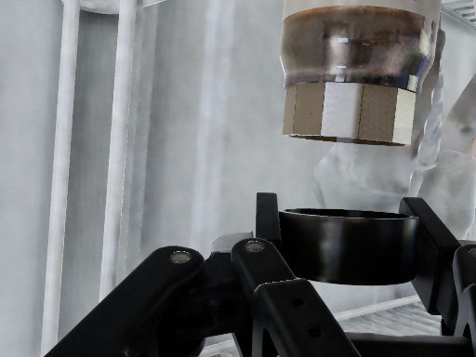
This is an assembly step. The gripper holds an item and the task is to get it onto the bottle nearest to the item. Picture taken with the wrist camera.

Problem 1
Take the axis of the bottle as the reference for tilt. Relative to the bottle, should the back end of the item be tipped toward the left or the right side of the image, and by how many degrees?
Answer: Toward the left side, 3 degrees
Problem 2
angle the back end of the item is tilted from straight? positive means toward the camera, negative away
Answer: +2°
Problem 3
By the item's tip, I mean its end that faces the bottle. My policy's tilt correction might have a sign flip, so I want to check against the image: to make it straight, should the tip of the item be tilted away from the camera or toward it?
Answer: The tip should be tilted toward the camera.
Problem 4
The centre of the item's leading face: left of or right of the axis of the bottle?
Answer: Right
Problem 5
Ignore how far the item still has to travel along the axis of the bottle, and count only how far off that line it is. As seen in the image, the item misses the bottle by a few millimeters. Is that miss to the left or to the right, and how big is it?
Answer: To the right, 2 mm
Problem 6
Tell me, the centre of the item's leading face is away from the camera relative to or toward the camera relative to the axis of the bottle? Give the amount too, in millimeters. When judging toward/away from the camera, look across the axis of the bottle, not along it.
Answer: Can't tell exactly from this view: probably between 4 mm toward and 19 mm away. I'd look again from closer, or from another side.
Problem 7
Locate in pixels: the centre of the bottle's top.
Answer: (345, 141)
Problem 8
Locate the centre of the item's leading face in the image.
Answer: (346, 213)
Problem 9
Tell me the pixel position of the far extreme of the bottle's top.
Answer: (345, 144)
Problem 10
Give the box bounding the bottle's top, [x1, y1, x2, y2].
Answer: [283, 134, 410, 146]
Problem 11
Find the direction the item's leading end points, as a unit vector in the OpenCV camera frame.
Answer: [0.04, -1.00, 0.00]
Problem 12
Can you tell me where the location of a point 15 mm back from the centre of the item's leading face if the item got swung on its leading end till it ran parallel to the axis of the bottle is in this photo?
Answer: (341, 259)
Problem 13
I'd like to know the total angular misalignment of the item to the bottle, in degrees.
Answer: 4 degrees
